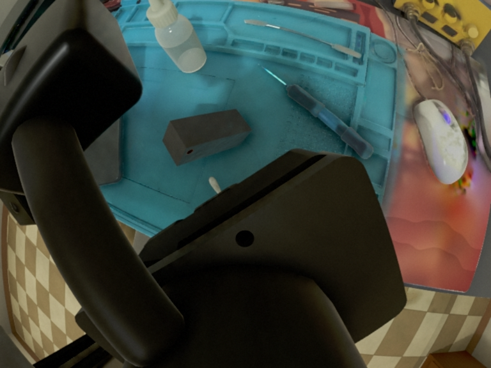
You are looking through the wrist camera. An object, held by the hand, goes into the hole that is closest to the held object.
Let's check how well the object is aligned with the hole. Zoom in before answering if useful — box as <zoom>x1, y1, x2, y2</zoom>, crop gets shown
<zoom>150, 110, 250, 210</zoom>
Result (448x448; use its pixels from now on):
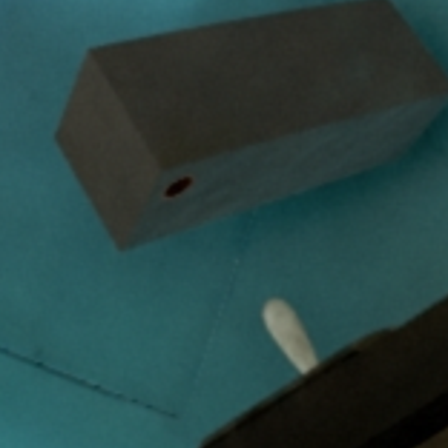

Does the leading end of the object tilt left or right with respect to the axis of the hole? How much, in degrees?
right, 2°

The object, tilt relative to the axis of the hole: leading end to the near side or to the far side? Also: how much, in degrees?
0°

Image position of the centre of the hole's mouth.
(178, 187)

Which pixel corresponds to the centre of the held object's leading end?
(269, 300)

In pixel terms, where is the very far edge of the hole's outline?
(182, 192)

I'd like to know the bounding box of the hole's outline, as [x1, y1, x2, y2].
[163, 176, 193, 197]

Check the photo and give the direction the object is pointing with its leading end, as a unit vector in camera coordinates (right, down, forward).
[-0.53, -0.84, 0.15]

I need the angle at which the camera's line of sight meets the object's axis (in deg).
75°

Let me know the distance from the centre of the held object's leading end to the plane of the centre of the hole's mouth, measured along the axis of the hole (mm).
24.0 mm

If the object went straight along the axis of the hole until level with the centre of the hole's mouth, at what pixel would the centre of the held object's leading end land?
(193, 181)
